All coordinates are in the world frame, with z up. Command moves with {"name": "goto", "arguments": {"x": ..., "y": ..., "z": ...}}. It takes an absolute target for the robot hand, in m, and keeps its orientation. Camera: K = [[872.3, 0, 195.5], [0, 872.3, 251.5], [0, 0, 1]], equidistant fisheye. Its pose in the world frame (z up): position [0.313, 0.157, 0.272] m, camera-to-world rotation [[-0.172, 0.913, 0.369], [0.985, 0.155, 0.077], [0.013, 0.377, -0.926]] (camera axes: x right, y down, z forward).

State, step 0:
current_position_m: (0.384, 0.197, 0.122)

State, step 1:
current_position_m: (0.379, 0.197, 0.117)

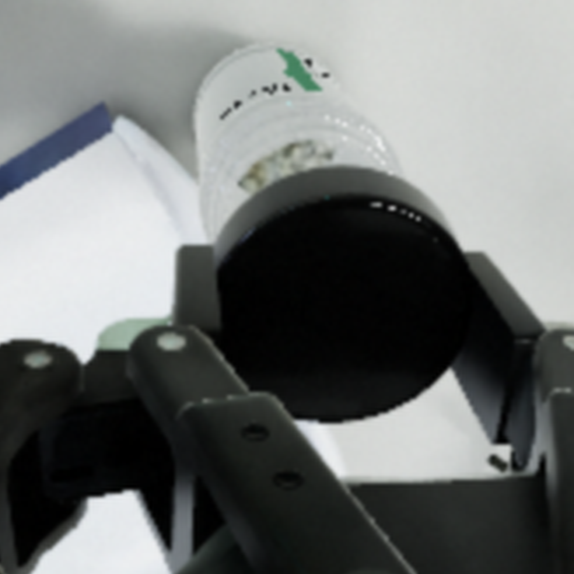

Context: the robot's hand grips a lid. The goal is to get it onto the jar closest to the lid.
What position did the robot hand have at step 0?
(0.384, 0.197, 0.122)
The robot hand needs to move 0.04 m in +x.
{"name": "goto", "arguments": {"x": 0.419, "y": 0.197, "z": 0.117}}
